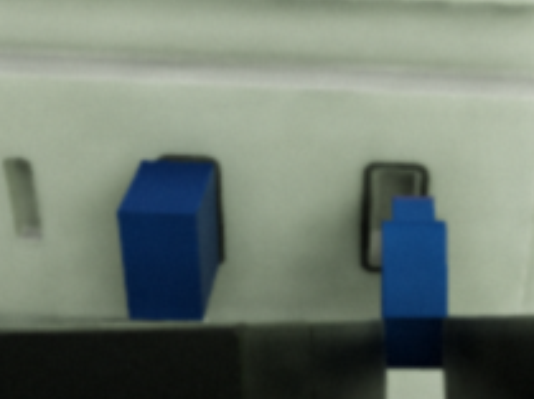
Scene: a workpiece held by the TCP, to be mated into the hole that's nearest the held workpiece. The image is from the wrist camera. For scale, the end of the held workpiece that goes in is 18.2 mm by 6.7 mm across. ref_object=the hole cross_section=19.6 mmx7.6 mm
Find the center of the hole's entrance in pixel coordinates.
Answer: [393, 220]

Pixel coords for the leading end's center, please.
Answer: [411, 242]

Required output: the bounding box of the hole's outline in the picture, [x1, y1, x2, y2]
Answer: [370, 171, 418, 266]

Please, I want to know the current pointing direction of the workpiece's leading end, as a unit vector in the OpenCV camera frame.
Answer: [-0.03, -0.47, 0.88]

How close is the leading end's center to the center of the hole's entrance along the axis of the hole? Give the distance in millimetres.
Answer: 9.6 mm

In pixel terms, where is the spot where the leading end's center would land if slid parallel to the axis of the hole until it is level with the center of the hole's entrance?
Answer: [411, 211]

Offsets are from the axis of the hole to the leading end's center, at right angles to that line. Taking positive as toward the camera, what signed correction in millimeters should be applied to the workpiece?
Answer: -1.8 mm

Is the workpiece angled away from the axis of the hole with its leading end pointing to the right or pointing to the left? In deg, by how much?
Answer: 0°

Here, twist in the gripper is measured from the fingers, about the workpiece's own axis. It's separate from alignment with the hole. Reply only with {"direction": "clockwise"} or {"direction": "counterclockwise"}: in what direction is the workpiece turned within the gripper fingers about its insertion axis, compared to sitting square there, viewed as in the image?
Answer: {"direction": "clockwise"}

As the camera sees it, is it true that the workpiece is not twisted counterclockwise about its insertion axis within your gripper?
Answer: Yes

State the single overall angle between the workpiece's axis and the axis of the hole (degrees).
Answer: 1°
